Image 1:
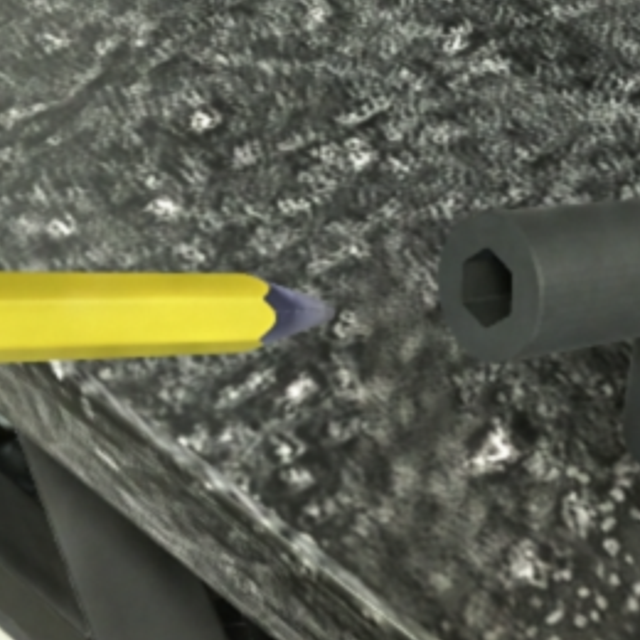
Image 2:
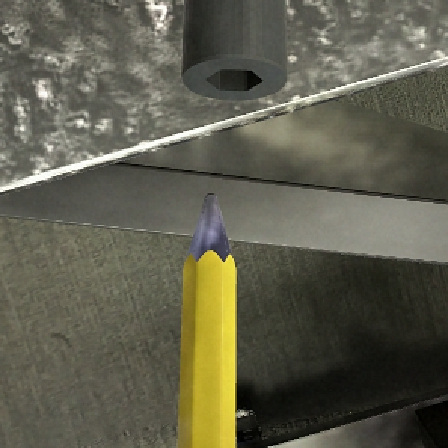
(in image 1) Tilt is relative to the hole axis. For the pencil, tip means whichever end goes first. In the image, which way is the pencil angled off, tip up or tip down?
Tip down

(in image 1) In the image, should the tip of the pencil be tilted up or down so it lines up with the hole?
up

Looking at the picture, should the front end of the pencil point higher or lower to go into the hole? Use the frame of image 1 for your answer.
higher

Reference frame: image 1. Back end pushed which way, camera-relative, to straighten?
Away from the camera.

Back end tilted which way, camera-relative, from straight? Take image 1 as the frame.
Toward the camera.

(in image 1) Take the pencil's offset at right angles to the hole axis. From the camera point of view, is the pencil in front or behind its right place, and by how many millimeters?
Behind, 4.7 mm
